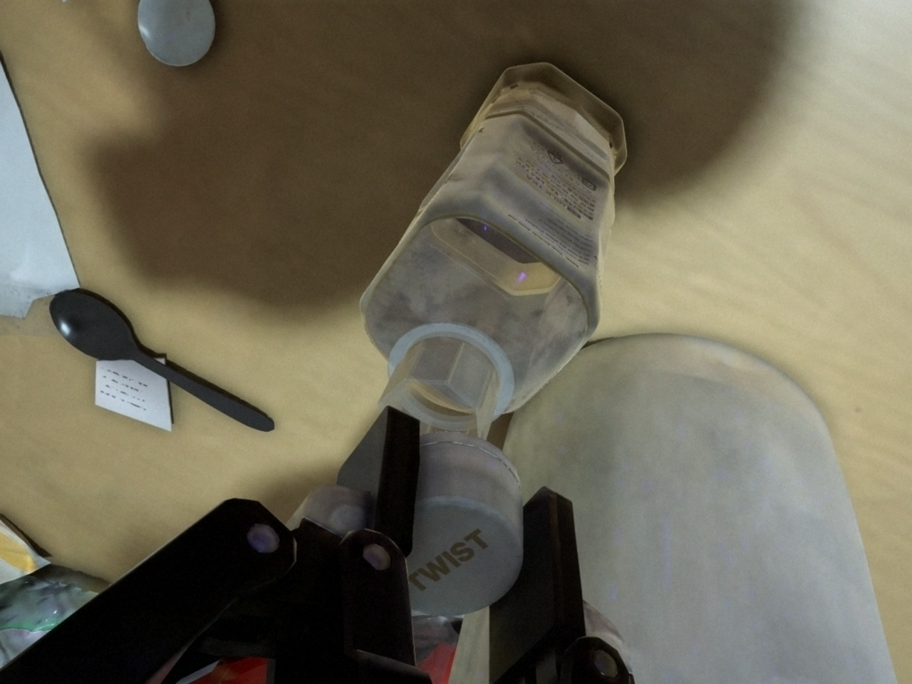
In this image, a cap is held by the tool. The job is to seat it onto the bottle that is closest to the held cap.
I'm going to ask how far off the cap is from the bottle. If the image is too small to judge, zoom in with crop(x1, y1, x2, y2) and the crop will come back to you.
crop(280, 340, 570, 630)
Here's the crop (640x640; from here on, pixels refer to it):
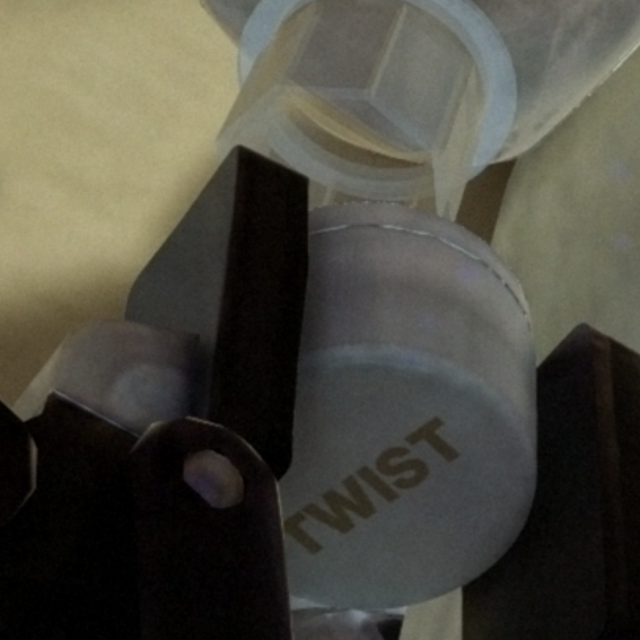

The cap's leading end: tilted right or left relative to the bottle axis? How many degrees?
12° left

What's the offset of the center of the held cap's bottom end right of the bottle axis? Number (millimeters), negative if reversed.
8.5

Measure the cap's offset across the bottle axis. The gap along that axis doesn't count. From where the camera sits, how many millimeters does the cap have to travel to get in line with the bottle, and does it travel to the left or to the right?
8.5 mm, to the left

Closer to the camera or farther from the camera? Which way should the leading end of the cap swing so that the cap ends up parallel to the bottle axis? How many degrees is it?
7° closer
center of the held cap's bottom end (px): (366, 340)
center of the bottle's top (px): (332, 186)
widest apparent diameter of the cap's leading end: 332 px
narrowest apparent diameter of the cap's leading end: 265 px
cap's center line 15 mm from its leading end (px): (367, 442)
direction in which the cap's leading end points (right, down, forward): [-0.02, -0.46, 0.89]
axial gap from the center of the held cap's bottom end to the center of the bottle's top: 22.6 mm
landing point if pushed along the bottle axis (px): (412, 204)
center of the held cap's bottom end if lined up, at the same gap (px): (279, 320)
